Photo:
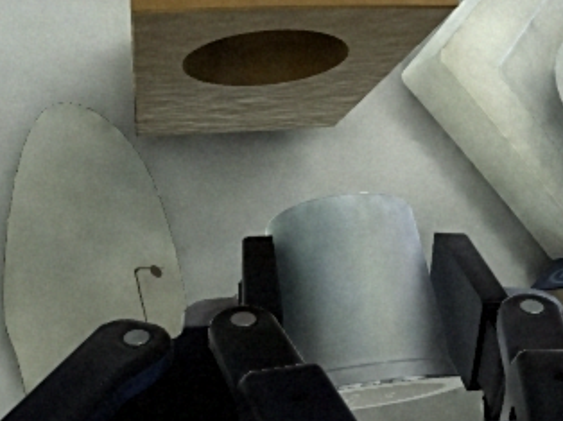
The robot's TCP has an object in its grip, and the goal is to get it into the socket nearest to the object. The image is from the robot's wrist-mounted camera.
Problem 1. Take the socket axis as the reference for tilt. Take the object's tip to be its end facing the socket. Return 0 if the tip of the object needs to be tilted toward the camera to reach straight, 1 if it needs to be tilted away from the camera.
0
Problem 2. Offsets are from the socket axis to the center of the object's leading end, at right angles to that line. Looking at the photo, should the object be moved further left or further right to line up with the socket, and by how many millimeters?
Further left, 13.9 mm
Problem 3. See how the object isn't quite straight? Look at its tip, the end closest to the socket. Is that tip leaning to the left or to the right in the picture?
Left
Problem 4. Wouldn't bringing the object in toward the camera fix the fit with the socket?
Yes
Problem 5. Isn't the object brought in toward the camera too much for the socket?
No
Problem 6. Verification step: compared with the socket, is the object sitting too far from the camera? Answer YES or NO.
YES
